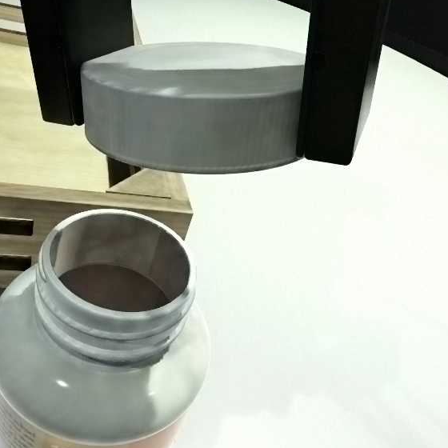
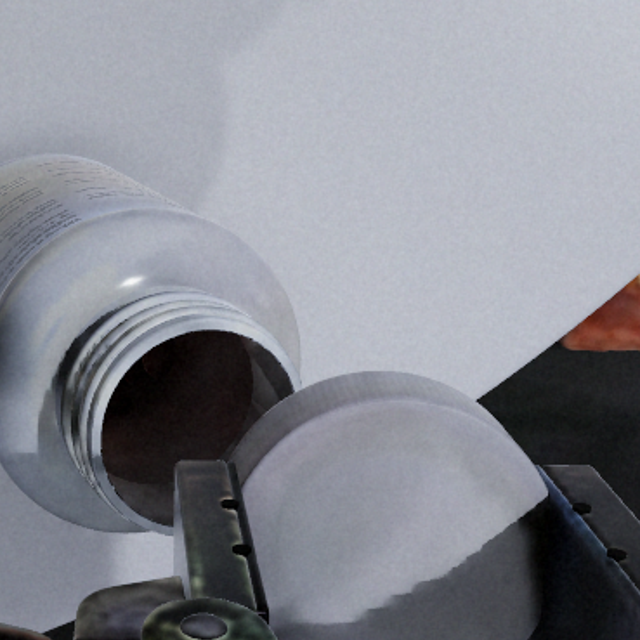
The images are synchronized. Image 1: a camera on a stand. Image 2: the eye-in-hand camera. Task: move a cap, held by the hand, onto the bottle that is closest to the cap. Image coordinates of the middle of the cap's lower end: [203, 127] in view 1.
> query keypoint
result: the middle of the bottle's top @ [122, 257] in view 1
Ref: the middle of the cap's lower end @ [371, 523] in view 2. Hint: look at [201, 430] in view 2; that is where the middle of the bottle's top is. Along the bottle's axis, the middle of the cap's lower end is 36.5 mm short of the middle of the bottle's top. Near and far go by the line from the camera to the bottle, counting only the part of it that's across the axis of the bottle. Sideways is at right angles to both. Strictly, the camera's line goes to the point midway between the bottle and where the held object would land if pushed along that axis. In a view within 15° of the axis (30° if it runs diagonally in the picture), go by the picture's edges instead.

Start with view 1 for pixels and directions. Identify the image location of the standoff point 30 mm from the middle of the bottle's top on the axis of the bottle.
[150, 139]

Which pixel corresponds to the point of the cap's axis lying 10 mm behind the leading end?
[205, 67]

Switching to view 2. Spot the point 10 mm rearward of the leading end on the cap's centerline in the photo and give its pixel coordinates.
[389, 557]

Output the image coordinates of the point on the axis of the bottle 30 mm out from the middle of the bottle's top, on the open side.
[284, 511]

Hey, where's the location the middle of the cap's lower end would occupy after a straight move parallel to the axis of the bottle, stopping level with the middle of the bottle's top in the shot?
[256, 424]

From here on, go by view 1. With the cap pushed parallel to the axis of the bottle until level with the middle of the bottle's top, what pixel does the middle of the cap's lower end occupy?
[157, 275]

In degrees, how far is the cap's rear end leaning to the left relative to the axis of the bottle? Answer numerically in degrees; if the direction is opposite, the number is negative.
15

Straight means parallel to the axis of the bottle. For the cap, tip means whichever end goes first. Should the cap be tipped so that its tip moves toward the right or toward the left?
Its tip should move toward the left.

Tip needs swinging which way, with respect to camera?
Away from the camera.

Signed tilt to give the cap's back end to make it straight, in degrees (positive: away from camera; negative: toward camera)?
-7°

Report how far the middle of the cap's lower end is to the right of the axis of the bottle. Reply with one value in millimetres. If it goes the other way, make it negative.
8

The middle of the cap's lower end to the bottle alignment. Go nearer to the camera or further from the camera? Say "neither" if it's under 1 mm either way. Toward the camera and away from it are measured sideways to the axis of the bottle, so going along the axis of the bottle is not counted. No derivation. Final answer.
further

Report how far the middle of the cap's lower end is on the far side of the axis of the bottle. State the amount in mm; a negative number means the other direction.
-3
